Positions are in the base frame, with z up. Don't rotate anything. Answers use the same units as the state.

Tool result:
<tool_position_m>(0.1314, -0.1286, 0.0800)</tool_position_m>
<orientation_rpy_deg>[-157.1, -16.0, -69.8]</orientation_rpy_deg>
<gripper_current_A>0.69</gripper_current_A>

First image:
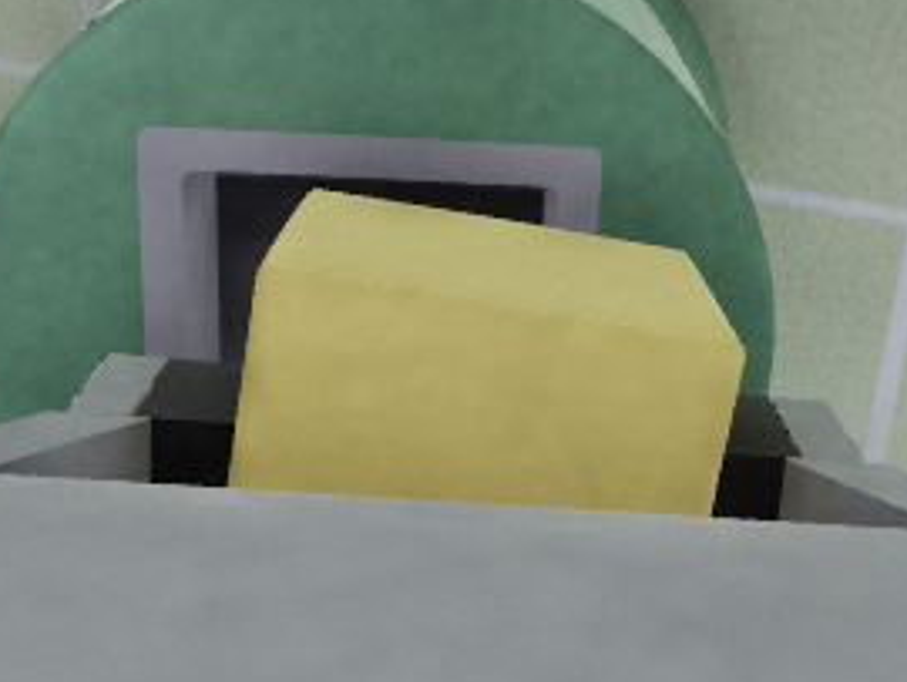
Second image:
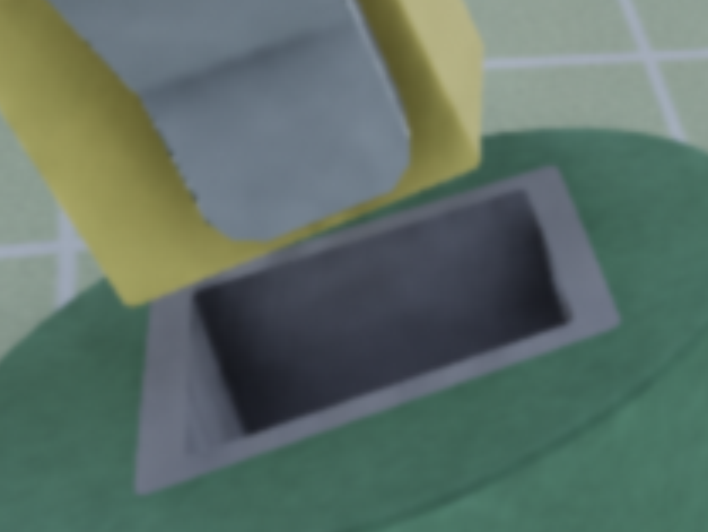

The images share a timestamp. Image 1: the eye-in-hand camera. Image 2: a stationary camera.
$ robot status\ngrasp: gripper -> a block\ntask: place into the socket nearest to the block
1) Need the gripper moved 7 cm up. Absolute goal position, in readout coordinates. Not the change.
(0.1314, -0.1286, 0.1500)
